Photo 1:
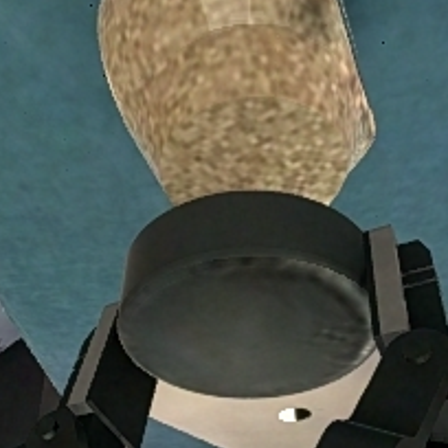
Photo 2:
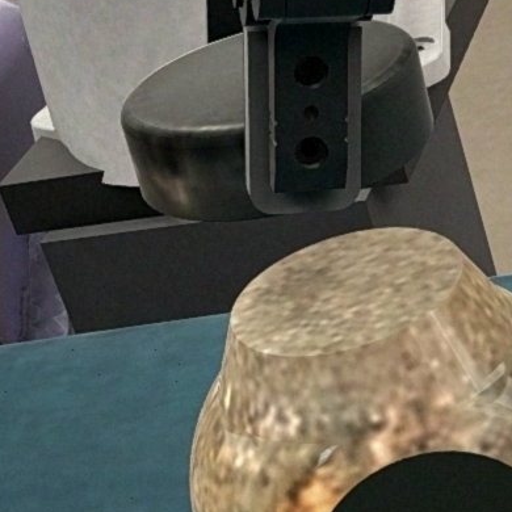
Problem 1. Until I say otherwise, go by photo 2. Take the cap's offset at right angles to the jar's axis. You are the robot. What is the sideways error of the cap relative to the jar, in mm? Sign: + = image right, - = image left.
-3.4 mm

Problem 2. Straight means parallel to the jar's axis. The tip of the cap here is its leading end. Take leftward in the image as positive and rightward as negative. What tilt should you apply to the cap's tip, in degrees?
-3°

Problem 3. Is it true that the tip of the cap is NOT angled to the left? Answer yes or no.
no

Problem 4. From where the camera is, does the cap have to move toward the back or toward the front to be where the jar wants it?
front

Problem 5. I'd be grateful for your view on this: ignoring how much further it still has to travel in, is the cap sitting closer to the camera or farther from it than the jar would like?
farther
